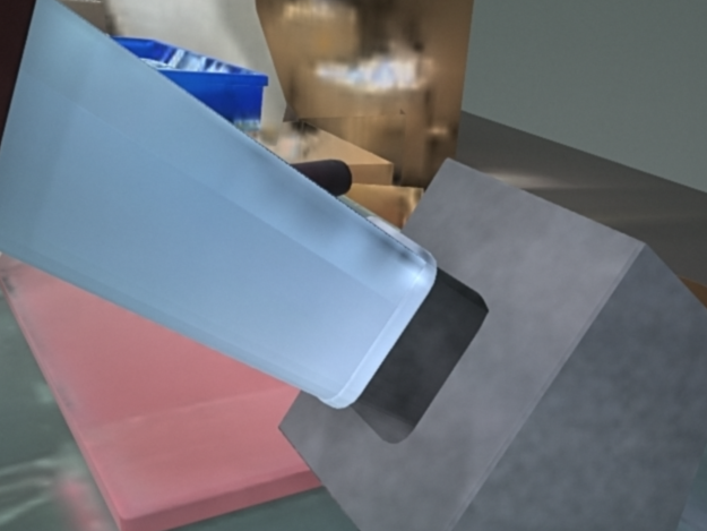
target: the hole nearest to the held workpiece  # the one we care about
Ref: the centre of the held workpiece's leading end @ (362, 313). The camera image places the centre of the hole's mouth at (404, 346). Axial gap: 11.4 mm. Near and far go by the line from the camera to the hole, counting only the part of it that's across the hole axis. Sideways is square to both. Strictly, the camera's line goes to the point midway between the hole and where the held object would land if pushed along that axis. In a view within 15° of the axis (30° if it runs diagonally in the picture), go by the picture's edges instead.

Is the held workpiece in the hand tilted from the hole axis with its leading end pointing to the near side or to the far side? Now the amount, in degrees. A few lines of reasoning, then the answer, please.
If it were straight, the held workpiece would be seen about 55° from end-on
It's seen about 59° from end-on
Its back end leans 59 - 55 = 4° to the far side, so its leading end points to the near side
Answer: 4° to the near side

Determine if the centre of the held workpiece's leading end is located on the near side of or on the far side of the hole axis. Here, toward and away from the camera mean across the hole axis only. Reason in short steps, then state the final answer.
Leading end at (362, 313), hole at (404, 346)
Gap along the axis ≈ 11.4 mm
Pushed straight in, it lands at (404, 336)
Its miss has a component of 4.8 px to the far side
Scale that way ≈ 3.18 px/mm
Offset = 4.8 / 3.18 = 1.5 mm
Answer: far side

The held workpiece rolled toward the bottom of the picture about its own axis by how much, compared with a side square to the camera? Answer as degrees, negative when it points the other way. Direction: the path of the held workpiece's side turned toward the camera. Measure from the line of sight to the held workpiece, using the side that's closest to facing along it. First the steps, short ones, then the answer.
Across its leading end, its midline runs from (316, 383) to (410, 240)
Square to the camera, that would run from (319, 387) to (405, 237)
So it's rolled about 7° toward the bottom of the picture
Answer: 7

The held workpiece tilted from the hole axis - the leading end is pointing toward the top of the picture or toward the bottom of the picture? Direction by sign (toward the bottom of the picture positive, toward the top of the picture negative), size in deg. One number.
1
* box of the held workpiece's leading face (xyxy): [291, 218, 449, 420]
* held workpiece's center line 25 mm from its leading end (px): (248, 246)
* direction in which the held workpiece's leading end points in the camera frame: [0.65, 0.35, 0.67]
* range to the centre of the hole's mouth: 14.5 cm
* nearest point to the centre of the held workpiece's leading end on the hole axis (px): (362, 323)
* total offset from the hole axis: 2.3 mm
